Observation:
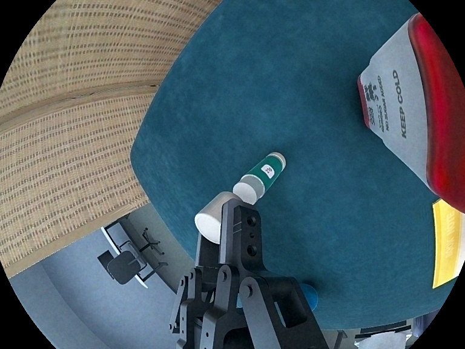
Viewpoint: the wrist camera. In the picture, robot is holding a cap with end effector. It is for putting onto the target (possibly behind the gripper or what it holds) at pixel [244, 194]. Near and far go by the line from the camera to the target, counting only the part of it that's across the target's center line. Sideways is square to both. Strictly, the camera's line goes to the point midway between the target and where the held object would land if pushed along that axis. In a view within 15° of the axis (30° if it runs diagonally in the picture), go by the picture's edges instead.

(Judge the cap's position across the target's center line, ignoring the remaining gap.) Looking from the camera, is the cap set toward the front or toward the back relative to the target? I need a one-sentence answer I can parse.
It is set toward the front.

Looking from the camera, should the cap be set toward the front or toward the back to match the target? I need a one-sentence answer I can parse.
It should be set toward the back.

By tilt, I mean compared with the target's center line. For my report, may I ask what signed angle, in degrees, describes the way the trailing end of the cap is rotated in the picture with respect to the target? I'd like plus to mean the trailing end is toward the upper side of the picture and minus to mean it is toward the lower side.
-3°

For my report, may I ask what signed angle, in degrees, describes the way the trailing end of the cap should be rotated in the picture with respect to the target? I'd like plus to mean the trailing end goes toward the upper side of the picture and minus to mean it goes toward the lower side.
+3°

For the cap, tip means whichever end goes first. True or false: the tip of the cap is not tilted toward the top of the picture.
False
